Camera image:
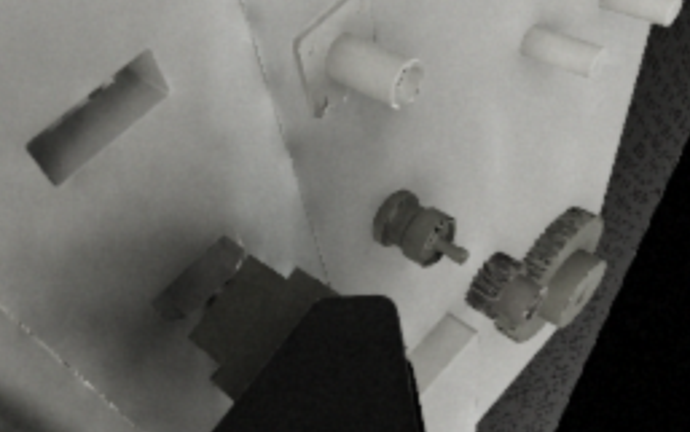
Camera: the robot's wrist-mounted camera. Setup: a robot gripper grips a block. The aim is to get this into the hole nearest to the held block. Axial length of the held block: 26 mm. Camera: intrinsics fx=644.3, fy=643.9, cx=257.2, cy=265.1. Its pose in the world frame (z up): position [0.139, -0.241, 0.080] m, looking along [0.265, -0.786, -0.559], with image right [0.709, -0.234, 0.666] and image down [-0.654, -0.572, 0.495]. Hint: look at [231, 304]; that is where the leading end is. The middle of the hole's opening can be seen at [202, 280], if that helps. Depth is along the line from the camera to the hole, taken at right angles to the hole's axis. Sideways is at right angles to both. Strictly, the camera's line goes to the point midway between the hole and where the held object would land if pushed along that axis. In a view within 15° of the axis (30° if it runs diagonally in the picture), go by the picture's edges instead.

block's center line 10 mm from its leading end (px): [272, 335]
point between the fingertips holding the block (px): [358, 327]
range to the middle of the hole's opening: 11.0 cm
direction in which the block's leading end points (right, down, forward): [-0.65, -0.44, 0.62]
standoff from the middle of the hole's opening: 7.9 mm
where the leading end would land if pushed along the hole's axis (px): [201, 279]
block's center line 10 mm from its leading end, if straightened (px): [273, 338]
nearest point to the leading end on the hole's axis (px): [232, 304]
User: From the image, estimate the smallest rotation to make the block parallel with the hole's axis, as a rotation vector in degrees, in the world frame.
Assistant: [5, 0, 0]
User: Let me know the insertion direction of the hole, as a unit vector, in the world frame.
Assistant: [0.00, 0.00, -1.00]
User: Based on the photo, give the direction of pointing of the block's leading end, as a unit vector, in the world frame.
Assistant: [-0.01, -0.08, -1.00]
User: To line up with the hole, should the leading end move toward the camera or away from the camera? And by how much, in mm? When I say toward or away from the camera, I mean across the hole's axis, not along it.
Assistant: away, 0.4 mm
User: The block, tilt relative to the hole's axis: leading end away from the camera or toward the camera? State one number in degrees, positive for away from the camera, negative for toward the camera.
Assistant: 4.6
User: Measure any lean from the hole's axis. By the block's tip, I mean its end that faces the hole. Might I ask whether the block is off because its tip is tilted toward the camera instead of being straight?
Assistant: No
